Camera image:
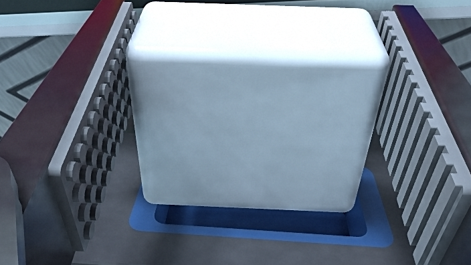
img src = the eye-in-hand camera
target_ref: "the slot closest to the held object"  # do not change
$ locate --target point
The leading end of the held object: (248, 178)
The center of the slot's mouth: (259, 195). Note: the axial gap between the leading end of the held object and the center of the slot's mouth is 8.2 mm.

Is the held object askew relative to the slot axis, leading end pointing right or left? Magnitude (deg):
Right, 0.2°
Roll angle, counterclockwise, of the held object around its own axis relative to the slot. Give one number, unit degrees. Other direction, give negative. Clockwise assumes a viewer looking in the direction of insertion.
1.2
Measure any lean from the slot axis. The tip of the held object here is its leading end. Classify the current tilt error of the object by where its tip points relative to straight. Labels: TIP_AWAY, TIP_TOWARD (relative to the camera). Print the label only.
TIP_AWAY
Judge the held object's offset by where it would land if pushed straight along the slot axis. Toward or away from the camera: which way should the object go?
Away from the camera
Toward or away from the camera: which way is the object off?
Toward the camera
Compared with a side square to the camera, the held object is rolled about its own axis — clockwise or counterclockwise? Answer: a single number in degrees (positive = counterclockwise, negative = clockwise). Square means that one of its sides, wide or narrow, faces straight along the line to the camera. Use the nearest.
1.9
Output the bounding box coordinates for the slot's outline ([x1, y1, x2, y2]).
[152, 160, 369, 237]
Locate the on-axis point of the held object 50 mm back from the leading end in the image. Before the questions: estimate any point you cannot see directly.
(256, 26)
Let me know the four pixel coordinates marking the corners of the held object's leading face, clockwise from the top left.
(159, 145), (338, 153), (352, 216), (144, 207)
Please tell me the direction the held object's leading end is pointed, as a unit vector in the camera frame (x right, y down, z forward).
[-0.02, 0.81, 0.58]
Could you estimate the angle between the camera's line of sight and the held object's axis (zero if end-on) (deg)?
44.2°
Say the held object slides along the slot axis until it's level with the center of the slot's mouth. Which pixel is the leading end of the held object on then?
(246, 199)
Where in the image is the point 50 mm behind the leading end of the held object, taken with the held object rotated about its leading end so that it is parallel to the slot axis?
(258, 17)
